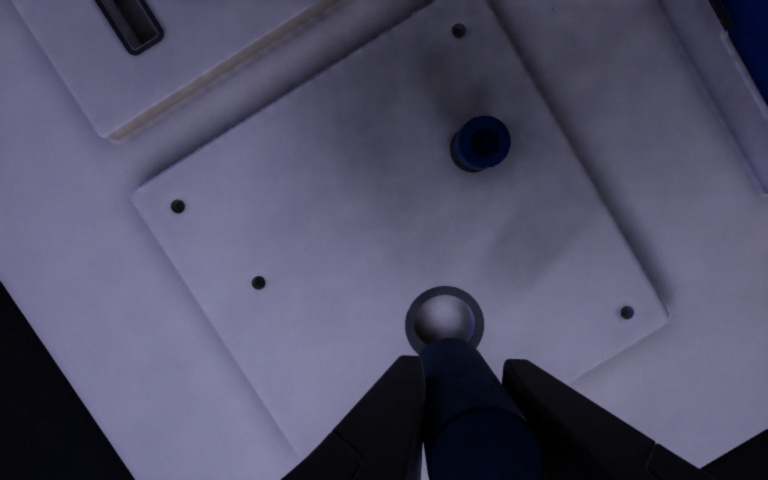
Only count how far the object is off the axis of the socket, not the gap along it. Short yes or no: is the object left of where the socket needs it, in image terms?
Yes

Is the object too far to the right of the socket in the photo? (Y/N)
N

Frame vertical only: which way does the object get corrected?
Toward the top

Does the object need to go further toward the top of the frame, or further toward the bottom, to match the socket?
Further toward the top

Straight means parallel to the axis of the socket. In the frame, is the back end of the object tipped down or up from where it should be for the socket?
up

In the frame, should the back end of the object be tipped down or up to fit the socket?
down
